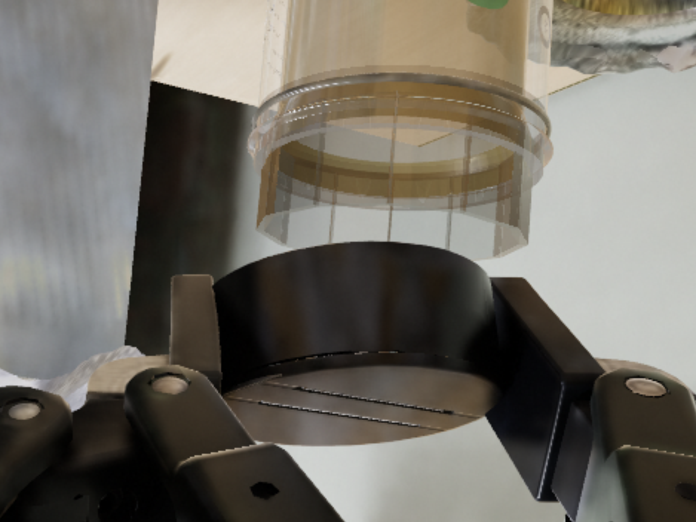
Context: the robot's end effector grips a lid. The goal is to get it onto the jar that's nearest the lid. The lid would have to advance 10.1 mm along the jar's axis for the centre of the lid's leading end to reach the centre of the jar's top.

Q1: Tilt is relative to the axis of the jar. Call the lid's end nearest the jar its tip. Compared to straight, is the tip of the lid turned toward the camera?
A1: No

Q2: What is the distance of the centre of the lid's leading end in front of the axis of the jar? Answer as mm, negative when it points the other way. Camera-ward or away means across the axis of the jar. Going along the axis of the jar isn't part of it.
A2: -9.1

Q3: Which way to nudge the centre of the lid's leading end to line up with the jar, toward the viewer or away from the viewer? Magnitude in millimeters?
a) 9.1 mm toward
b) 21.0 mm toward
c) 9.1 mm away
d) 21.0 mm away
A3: a

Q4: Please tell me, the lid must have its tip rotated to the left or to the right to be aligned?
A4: To the right.
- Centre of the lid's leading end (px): x=341, y=303
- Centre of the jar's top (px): x=387, y=237
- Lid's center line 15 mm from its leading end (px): x=348, y=385
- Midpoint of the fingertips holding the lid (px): x=338, y=321
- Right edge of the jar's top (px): x=526, y=246
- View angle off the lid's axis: 68 deg
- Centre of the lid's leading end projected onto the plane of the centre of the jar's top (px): x=346, y=247
